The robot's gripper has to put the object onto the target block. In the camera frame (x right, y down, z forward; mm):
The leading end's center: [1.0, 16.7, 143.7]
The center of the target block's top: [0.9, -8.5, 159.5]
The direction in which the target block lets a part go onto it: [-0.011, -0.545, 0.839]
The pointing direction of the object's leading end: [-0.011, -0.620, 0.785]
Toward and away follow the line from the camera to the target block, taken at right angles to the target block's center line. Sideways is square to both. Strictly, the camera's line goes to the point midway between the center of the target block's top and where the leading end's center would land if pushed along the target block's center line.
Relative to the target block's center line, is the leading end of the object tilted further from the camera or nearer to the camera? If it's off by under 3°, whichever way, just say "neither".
Nearer
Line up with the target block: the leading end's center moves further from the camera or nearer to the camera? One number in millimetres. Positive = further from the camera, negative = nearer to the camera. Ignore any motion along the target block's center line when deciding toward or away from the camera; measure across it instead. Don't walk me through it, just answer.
-13
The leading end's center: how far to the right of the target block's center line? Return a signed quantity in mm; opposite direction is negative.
0
